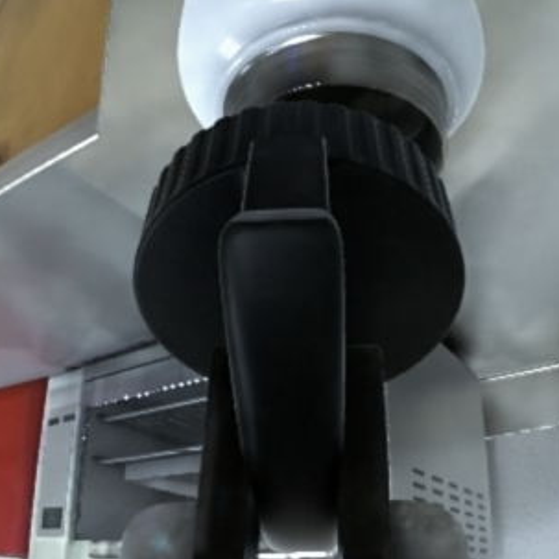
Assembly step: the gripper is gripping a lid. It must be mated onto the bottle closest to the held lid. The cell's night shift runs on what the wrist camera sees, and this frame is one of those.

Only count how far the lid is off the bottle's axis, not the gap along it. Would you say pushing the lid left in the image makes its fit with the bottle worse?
Yes

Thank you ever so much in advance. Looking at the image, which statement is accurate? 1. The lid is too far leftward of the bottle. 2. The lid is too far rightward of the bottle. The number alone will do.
1

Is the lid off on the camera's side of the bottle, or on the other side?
the camera's side

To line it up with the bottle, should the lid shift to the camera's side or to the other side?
the other side

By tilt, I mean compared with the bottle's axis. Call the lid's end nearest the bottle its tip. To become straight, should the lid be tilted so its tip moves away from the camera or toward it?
It should be tilted so its tip moves toward the camera.
